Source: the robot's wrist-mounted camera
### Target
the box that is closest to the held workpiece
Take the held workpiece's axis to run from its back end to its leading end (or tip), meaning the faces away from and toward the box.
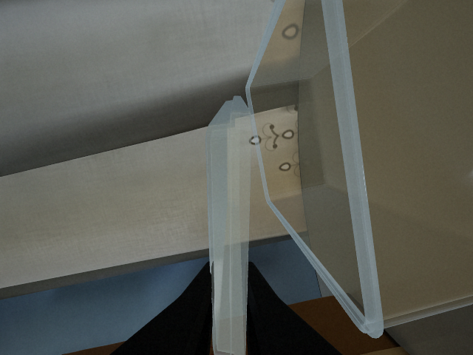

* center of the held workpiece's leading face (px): (241, 184)
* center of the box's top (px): (273, 147)
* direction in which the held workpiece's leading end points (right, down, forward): [1.00, 0.01, 0.01]
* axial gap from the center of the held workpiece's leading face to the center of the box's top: 21.0 mm
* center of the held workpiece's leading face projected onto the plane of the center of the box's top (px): (271, 178)
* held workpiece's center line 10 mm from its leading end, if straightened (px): (227, 187)
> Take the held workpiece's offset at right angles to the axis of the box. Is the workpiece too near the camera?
No
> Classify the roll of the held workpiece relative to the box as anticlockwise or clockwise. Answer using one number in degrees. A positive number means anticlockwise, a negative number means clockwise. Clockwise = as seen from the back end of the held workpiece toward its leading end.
-12.2
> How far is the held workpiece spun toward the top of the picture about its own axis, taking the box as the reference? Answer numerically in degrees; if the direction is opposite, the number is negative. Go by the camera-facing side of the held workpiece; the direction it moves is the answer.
-12.2
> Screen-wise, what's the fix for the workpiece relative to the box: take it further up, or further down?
Take it further up on the screen.
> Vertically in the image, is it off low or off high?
Low
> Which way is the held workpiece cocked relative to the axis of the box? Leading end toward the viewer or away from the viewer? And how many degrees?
toward, 1.0 deg
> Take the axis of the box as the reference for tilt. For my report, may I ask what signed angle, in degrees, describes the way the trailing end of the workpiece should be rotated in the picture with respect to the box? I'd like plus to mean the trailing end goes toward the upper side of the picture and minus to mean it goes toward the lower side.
-11.7°
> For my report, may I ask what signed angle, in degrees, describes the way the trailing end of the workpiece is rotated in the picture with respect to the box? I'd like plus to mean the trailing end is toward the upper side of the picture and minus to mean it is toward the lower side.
+11.7°
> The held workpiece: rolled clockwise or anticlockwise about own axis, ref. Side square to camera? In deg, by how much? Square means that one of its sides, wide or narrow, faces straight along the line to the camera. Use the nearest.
clockwise, 21.3 deg
